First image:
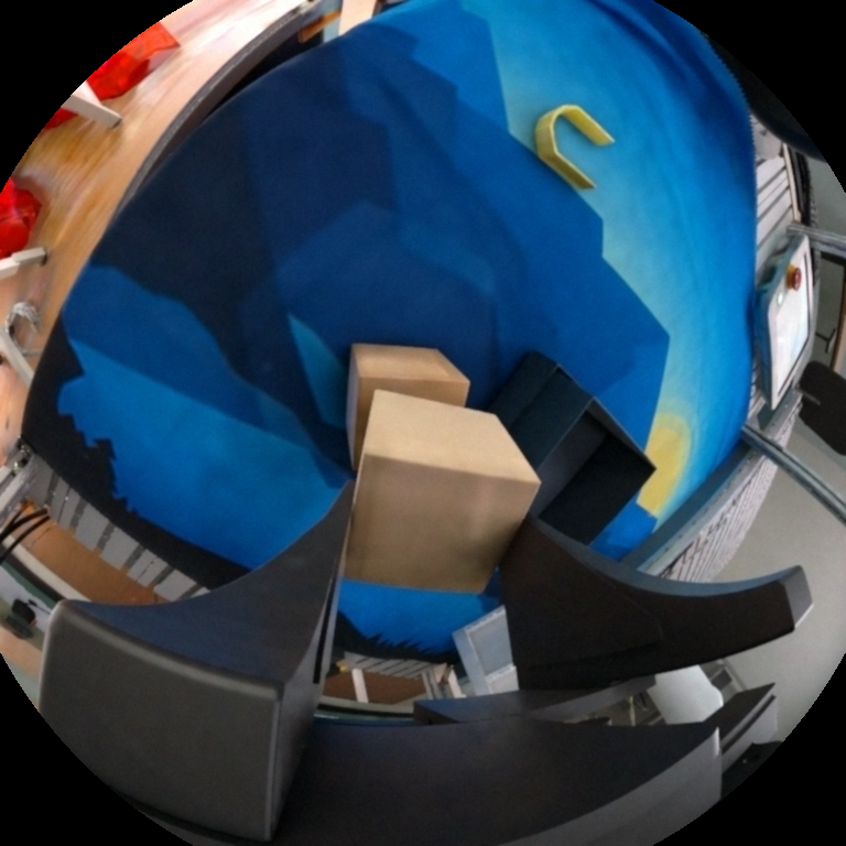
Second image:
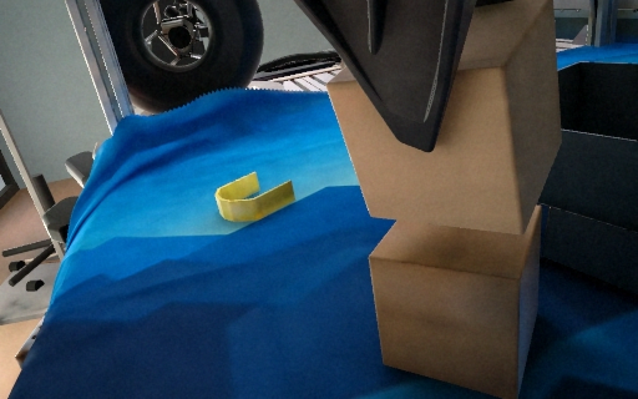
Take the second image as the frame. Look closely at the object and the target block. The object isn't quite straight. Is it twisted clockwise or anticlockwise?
clockwise
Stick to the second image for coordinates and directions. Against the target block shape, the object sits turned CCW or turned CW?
CW
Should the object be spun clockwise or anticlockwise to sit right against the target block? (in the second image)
anticlockwise
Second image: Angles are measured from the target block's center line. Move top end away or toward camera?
away
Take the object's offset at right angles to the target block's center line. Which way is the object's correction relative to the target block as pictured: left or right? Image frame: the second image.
Left
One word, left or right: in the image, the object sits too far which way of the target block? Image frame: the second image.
right
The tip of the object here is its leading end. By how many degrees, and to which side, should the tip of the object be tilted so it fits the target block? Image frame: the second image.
7° to the left
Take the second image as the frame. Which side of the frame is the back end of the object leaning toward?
Left
